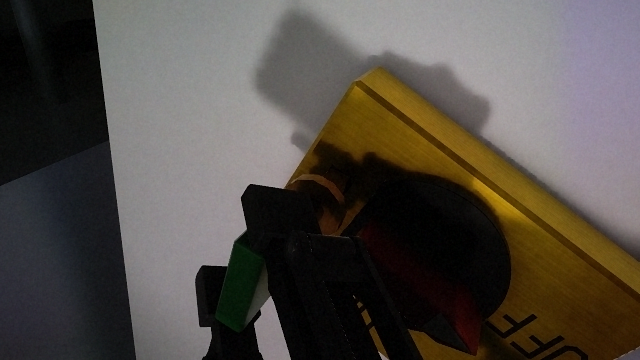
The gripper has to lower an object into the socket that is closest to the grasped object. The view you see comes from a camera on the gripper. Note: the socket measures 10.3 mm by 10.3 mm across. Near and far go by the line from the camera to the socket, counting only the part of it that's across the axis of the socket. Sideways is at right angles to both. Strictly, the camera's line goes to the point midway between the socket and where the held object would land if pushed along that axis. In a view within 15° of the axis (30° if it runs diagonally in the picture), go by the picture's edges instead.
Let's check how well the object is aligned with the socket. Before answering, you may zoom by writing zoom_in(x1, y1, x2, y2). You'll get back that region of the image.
zoom_in(300, 140, 400, 240)
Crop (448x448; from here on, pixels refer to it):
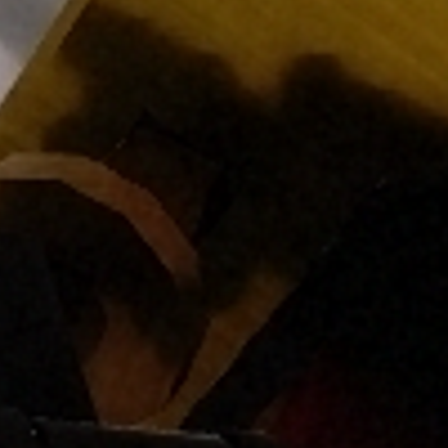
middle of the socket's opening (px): [163, 190]
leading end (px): [172, 175]
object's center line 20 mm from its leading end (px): [84, 272]
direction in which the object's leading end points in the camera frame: [0.41, -0.41, 0.81]
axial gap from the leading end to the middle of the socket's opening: 2 mm
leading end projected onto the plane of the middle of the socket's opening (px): [179, 167]
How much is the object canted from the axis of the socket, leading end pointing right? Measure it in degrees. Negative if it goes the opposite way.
0
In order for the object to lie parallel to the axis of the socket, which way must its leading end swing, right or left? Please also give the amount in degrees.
0°
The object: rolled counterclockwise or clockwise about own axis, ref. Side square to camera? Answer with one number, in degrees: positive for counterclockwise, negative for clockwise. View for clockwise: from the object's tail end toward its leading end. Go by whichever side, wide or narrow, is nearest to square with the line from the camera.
+17
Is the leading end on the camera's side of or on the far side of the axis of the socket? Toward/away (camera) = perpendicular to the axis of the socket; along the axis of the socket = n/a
camera's side
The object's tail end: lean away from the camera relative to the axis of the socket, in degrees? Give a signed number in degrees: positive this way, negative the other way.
0
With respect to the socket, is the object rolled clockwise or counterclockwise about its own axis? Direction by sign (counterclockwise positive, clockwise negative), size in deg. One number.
+13
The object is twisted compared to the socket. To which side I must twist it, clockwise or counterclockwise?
Clockwise
